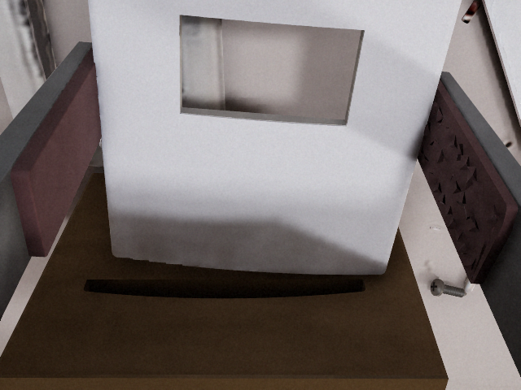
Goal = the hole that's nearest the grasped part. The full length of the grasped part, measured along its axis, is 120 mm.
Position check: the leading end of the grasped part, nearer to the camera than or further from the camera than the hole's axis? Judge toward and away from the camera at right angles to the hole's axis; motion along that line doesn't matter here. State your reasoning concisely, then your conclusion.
Leading end at [249, 265], hole at [224, 288]
Gap along the axis ≈ 3.6 mm
Pushed straight in, it lands at [250, 274]
Its miss has a component of 13.0 px further from the camera
Scale that way ≈ 2.38 px/mm
Offset = 13.0 / 2.38 = 5.5 mm
Answer: Further

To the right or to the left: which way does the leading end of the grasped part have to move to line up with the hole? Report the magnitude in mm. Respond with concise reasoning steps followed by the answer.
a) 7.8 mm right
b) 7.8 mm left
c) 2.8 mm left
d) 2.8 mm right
Leading end at [249, 265], hole at [224, 288]
Gap along the axis ≈ 3.6 mm
Pushed straight in, it lands at [250, 274]
Its miss has a component of 26.6 px to the right
Scale that way ≈ 3.43 px/mm
Offset = 26.6 / 3.43 = 7.8 mm
Answer: b

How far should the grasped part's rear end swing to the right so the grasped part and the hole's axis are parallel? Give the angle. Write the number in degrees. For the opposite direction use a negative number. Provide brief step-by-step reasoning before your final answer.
Leading end at [249, 265]
50 mm back along its center line: [264, 109]
If it were straight, that would be at [245, 109]
The difference has a component of 18.5 px to the right
At about 4.15 px/mm, that's 18.5 / 4.15 = 4.5 mm
Its rear end leans asin(4.5 / 50) = 5° that way, so its leading end points to the left
Answer: -5

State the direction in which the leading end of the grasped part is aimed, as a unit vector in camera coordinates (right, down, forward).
[-0.08, 0.83, 0.56]

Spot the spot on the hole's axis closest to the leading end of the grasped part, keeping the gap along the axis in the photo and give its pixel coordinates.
[223, 279]

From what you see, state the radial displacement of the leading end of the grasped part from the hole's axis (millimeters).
9.5 mm
